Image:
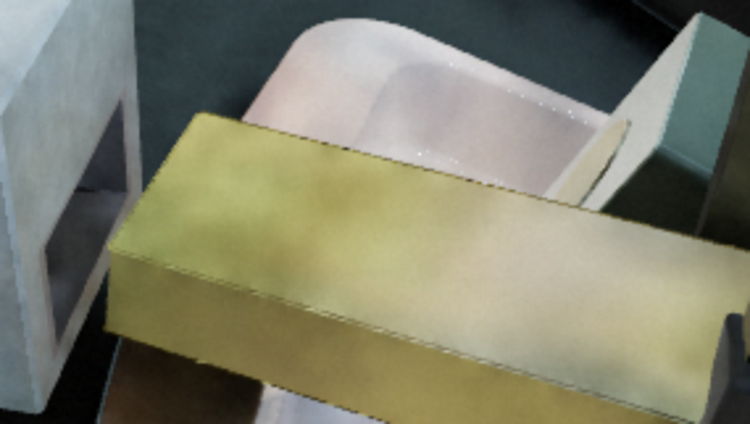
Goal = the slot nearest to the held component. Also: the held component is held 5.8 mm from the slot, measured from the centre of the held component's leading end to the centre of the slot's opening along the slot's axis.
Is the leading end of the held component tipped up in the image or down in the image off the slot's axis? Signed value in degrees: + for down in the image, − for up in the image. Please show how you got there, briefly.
Leading end at (150, 218)
50 mm back along its center line: (668, 368)
If it were straight, that would be at (695, 277)
The difference has a component of 93.3 px down in the image
At about 11.37 px/mm, that's 93.3 / 11.37 = 8.2 mm
Its tail end leans asin(8.2 / 50) = 9° that way, so its leading end points up in the image
=> -9
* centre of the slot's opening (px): (90, 218)
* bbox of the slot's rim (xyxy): [44, 96, 127, 346]
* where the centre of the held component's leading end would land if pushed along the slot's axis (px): (96, 212)
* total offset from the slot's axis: 2.2 mm
